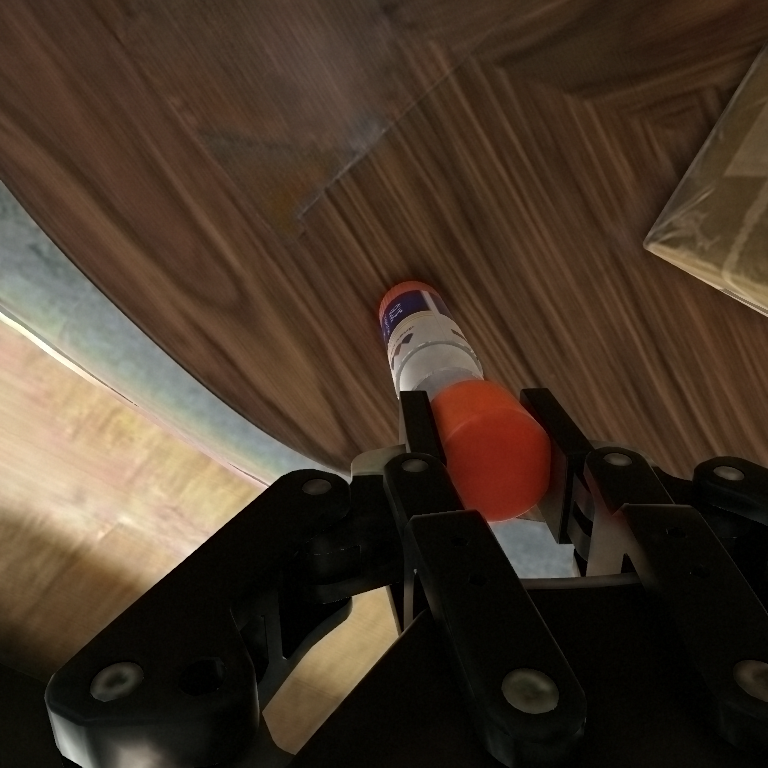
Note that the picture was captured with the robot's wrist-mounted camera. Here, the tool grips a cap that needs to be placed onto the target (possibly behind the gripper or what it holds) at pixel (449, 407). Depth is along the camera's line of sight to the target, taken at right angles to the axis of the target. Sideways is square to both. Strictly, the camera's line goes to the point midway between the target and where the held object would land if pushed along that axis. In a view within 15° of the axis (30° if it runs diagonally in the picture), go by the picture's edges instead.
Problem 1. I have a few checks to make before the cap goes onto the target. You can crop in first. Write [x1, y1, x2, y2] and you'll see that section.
[370, 320, 580, 530]
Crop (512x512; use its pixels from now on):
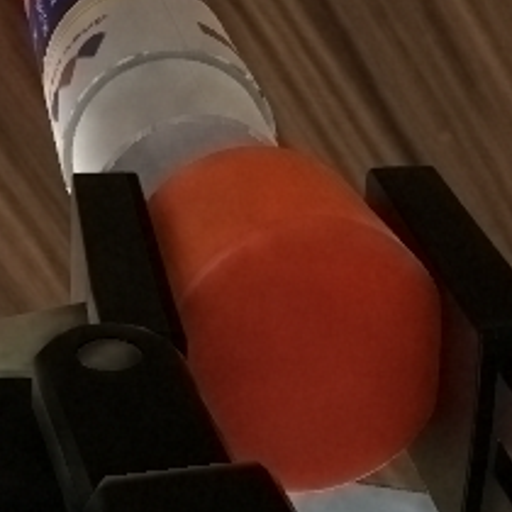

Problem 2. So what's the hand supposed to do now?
Swing the cap's back end 3° left and 6° away from the camera, pivoting on its leading end. Shift the cap 3.1 mm left and 1.7 mm towards the camera. Then push it straight on.

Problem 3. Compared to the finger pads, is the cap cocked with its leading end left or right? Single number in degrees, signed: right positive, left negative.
-1

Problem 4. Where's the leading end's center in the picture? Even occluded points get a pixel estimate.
(249, 269)

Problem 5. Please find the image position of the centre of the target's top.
(194, 213)

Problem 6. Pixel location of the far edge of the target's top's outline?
(231, 301)

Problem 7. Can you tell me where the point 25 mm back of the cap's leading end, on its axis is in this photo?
(306, 359)

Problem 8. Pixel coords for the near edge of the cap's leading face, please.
(201, 156)

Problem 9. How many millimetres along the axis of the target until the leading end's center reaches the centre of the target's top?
14.2 mm

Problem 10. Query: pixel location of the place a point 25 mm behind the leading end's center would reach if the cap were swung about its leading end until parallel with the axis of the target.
(303, 389)

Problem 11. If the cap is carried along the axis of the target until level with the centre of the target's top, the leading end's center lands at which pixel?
(225, 215)

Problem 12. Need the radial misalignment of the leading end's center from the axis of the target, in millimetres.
3.6 mm
